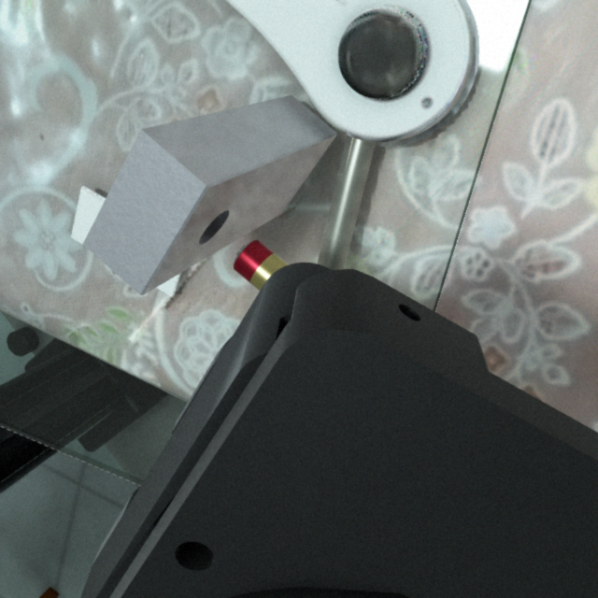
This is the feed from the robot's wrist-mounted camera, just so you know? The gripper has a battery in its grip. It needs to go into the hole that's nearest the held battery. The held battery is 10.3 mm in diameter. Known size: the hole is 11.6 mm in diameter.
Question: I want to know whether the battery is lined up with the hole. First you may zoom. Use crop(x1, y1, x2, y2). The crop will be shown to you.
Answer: crop(180, 210, 280, 310)
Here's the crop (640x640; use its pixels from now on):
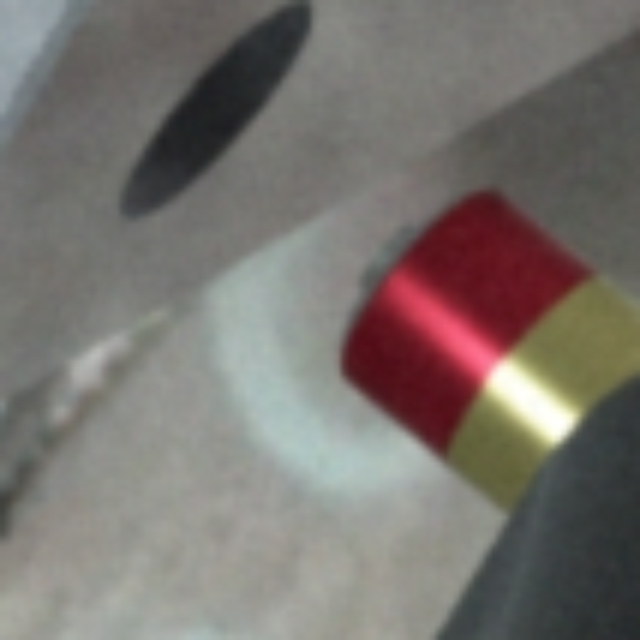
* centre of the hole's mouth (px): (217, 111)
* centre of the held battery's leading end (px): (387, 256)
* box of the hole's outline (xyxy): [120, 1, 313, 219]
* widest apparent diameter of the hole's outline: 283 px
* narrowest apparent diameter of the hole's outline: 68 px
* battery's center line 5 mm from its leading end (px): (477, 330)
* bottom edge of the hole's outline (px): (123, 218)
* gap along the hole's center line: 8.2 mm
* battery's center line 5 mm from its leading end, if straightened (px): (477, 334)
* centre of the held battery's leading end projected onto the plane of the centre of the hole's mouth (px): (241, 129)
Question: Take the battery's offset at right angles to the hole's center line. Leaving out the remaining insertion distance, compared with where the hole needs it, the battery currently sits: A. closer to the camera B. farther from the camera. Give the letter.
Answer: B
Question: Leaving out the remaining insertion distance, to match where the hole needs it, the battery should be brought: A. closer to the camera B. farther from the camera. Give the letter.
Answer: A
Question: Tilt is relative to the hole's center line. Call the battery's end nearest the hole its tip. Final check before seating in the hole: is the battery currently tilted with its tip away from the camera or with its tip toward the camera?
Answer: It is tilted with its tip 4° away from the camera.
